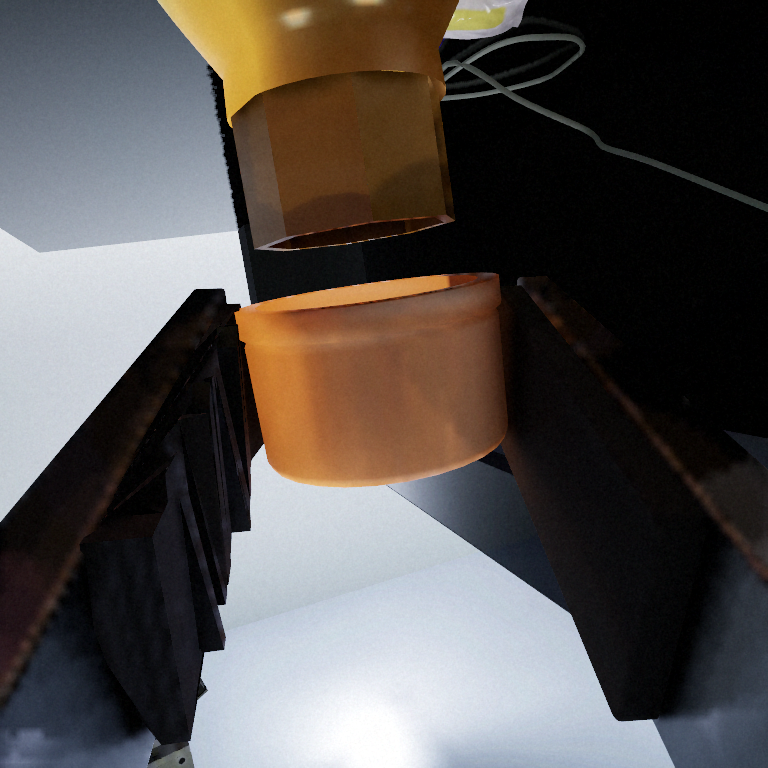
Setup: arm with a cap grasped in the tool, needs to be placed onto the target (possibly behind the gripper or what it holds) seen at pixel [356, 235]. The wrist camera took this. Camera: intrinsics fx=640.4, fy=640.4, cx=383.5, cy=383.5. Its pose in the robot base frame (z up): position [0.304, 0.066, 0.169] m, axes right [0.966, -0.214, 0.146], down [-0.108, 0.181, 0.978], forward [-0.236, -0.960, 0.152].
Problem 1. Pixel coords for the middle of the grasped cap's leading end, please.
(366, 291)
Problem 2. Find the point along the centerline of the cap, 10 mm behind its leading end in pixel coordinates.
(377, 373)
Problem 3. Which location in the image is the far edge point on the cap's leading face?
(365, 283)
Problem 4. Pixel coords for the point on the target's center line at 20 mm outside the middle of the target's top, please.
(380, 390)
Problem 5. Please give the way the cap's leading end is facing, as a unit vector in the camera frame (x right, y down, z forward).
[-0.14, -0.97, -0.22]
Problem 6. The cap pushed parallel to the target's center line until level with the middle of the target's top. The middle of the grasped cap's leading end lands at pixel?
(357, 231)
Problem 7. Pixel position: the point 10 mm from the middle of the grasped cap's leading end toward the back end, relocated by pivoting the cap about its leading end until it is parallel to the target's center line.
(378, 374)
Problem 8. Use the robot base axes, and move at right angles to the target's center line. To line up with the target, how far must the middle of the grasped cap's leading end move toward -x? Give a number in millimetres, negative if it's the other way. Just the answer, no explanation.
2
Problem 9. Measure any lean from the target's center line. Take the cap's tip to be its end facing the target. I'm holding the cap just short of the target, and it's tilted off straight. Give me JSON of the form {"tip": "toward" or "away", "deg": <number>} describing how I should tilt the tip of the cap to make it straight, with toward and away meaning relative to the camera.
{"tip": "away", "deg": 4}
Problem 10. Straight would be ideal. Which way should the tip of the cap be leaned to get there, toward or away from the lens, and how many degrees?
Away from the lens, 4°
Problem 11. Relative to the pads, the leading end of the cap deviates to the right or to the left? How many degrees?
left, 6 deg
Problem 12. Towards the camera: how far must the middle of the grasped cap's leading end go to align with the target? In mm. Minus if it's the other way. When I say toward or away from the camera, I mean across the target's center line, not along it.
-6
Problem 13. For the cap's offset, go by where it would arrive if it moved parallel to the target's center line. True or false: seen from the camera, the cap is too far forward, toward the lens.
True
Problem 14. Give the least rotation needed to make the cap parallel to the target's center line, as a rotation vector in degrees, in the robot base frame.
[-4, 1, 0]
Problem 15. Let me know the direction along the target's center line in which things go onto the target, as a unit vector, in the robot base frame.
[0.00, 0.00, -1.00]
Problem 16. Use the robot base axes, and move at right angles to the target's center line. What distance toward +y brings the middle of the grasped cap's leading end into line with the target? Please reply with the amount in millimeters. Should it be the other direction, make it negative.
-6
